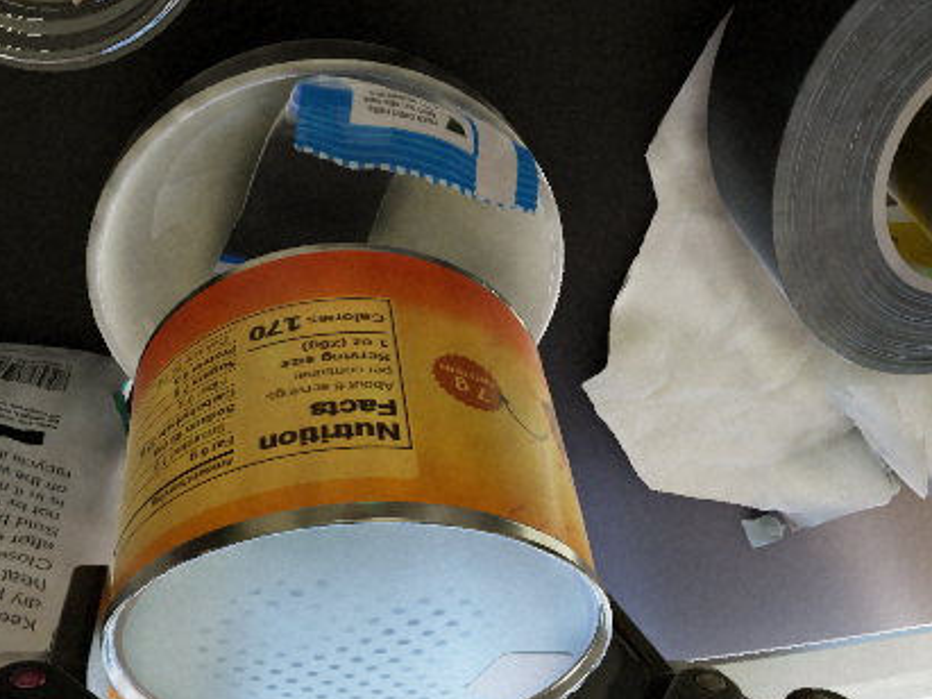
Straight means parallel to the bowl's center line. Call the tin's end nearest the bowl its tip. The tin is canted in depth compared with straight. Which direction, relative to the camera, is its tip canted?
Toward the camera
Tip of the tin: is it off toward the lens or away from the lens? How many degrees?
Toward the lens, 5°
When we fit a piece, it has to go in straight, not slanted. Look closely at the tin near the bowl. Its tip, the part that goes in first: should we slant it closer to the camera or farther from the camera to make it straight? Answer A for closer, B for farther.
B
